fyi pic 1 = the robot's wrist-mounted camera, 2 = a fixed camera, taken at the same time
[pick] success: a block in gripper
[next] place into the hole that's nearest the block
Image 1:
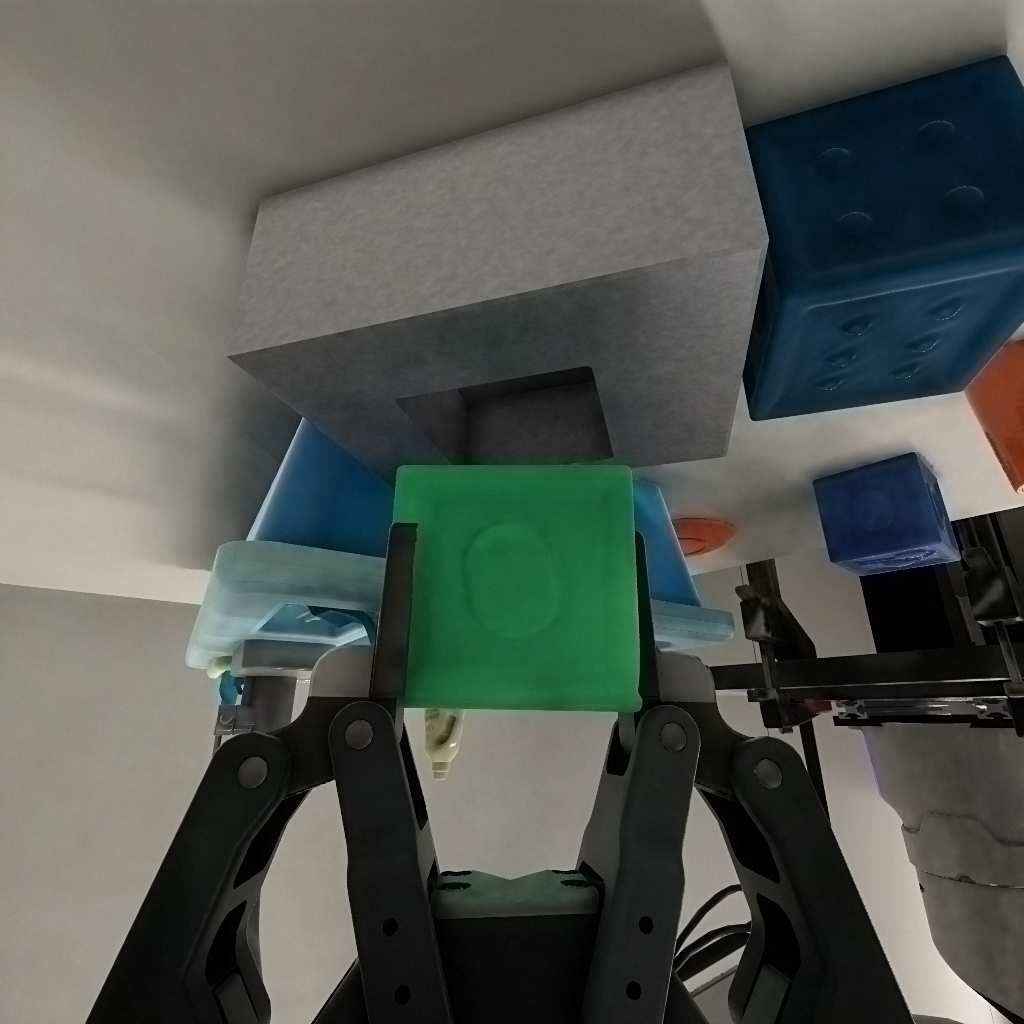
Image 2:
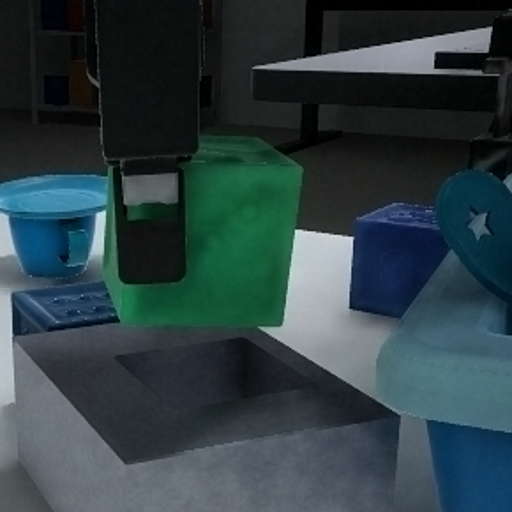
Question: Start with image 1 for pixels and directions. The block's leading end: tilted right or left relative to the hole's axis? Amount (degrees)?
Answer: 1 deg right

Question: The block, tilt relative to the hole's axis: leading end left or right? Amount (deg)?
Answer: 1 deg right

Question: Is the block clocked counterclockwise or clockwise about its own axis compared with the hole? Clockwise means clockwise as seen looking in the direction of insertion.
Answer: clockwise

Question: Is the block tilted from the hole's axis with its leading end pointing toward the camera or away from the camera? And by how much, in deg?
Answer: 4 deg toward

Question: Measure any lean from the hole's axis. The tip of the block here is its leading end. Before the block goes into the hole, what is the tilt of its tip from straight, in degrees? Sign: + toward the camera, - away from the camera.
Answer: +4°

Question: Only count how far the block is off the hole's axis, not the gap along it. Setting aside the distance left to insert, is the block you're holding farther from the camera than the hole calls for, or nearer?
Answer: Nearer

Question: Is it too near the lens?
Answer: Yes

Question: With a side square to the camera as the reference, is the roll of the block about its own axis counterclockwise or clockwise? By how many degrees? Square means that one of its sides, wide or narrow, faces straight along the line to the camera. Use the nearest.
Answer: 2 deg counterclockwise
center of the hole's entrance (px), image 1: (515,431)
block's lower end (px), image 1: (517,498)
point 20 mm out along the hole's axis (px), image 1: (515,491)
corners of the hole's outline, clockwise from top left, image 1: (392,399), (591,364), (614,458), (463,477)
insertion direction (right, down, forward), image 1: [-0.01, -0.94, 0.35]
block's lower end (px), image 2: (187,301)
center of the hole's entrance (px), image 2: (211,370)
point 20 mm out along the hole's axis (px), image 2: (212,316)
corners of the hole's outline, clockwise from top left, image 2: (111,356), (243,336), (319,385), (172,410)
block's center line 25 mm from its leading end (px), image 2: (193,231)
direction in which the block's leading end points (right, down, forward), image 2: [-0.05, 0.94, 0.35]
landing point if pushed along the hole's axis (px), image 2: (186,371)
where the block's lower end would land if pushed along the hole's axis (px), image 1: (516,417)

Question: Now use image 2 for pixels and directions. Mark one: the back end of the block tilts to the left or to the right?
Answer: right

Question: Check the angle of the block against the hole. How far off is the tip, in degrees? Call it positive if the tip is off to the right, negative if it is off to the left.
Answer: -4°
